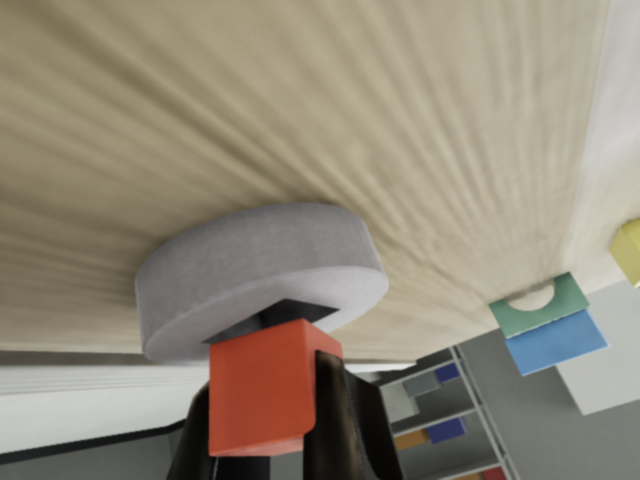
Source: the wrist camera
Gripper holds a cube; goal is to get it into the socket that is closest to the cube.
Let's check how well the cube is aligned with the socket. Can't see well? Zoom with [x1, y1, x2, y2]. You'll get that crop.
[160, 230, 410, 480]
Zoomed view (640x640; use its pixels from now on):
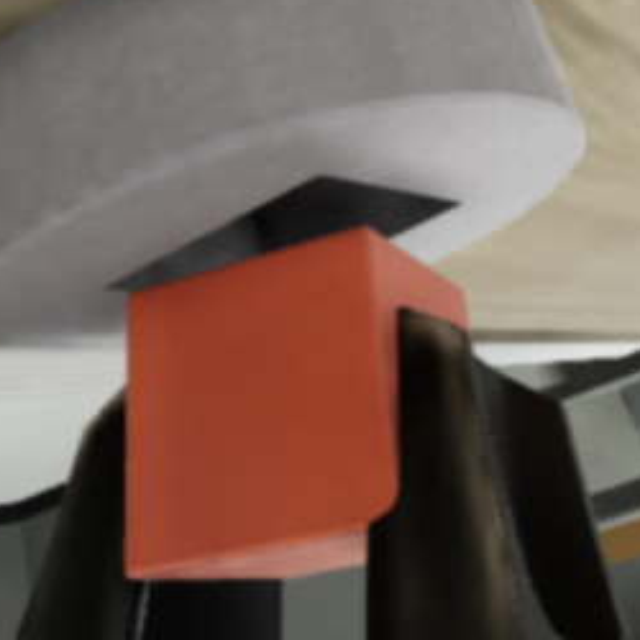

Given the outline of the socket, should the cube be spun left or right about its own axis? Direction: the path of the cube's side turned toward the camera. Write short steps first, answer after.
Across its leading end, its midline runs from [197, 319] to [420, 258]
Matched to the socket, that would run from [211, 323] to [409, 252]
So it's rolled about 10° right
Final answer: Left

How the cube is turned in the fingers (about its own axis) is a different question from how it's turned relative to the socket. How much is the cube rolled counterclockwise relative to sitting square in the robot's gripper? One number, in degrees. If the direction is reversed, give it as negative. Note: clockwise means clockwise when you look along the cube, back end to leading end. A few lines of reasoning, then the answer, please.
Across its leading end, its midline runs from [197, 319] to [420, 258]
Square in the fingers, that would run from [204, 322] to [415, 254]
So it's rolled about 6° clockwise
Final answer: -6

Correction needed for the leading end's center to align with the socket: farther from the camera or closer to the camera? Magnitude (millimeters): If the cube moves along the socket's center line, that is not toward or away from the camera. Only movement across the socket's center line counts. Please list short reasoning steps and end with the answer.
Leading end at [305, 289], socket at [292, 244]
Gap along the axis ≈ 5.2 mm
Pushed straight in, it lands at [294, 247]
Its miss has a component of 4.0 px farther from the camera
Scale that way ≈ 2.3 px/mm
Offset = 4.0 / 2.3 = 1.7 mm
Final answer: Closer, 1.7 mm

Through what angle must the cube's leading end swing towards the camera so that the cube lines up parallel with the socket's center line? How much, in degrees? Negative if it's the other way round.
5

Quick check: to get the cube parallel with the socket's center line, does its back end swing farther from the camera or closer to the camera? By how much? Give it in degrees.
Farther, 5°

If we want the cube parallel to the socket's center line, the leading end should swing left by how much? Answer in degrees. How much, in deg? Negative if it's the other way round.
9

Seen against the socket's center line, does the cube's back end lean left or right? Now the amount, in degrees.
Left, 9°

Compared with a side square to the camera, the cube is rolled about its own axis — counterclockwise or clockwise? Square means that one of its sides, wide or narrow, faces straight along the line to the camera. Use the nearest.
Counterclockwise
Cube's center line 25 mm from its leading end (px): [325, 524]
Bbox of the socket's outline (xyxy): [99, 174, 464, 295]
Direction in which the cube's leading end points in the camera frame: [-0.13, -0.84, 0.52]
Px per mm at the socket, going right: 8.7
